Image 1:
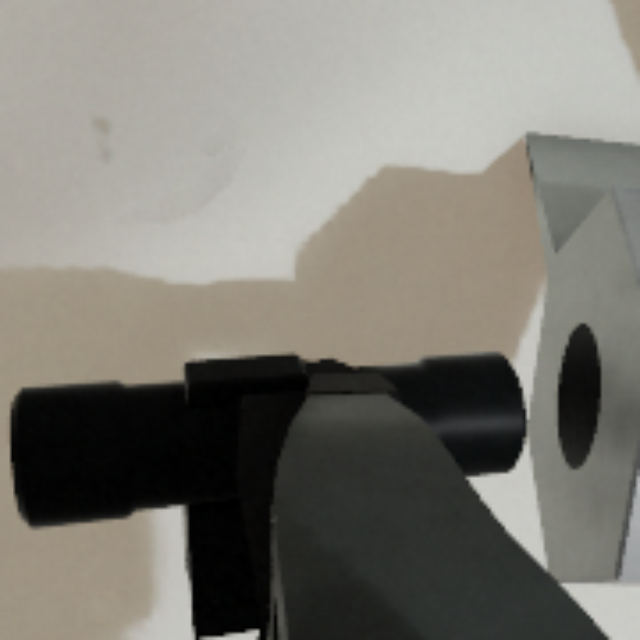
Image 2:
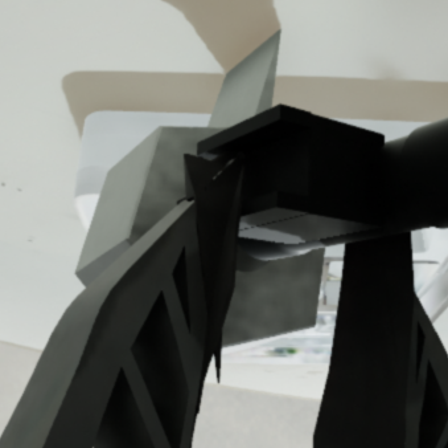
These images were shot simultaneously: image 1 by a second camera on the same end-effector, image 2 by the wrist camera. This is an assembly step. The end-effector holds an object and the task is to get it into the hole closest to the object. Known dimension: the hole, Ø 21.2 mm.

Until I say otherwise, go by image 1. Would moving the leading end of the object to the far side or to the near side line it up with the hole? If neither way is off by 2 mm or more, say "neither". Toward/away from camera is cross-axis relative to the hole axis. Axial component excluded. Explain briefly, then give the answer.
Image 1: leading end at (506, 411), hole at (577, 396)
Image 2: leading end at (260, 221), hole at (240, 228)
Let g be the gap along the axis, d the offset away from image 1's camera, and s the offset downward in image 1
s ≈ 2.8 mm
In image 1 it looks 9.9 mm out along the axis: 0.96 g + 0.29 d = 9.9
In image 2 it looks 0.8 mm across the axis (down is positive): -1.0 d = 0.8
Solving: g = 10.6 mm, d = -0.8 mm
Answer: neither
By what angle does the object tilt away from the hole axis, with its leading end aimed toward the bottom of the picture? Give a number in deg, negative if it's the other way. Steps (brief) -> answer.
Leading end at (506, 411)
50 mm back along its center line: (139, 447)
If it were straight, that would be at (143, 388)
The difference has a component of 56.4 px toward the bottom of the picture
At about 7.67 px/mm, that's 56.4 / 7.67 = 7.4 mm
Its rear end leans asin(7.4 / 50) = 9° that way, so its leading end points toward the top of the picture
Answer: -9
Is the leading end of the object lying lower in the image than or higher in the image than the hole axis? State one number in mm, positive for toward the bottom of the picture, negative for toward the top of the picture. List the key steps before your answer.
Leading end at (506, 411), hole at (577, 396)
Gap along the axis ≈ 10.6 mm
Pushed straight in, it lands at (577, 415)
Its miss has a component of 19.6 px toward the bottom of the picture
Scale that way ≈ 6.9 px/mm
Offset = 19.6 / 6.9 = 2.8 mm
Answer: +2.8
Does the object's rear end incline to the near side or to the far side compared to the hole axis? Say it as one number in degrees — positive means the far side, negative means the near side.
-8
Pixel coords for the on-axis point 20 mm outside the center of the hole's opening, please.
(441, 387)
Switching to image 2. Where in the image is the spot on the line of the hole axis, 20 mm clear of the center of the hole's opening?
(293, 198)
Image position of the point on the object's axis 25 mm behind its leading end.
(333, 203)
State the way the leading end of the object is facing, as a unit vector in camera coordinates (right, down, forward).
[-0.59, 0.22, 0.78]
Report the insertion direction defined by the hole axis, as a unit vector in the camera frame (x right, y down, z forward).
[-0.62, 0.39, 0.68]
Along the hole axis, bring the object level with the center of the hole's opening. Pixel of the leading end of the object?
(233, 236)
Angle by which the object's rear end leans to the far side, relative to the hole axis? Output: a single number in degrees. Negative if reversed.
-9
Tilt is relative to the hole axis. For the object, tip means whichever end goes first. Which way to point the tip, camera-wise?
Toward the camera.
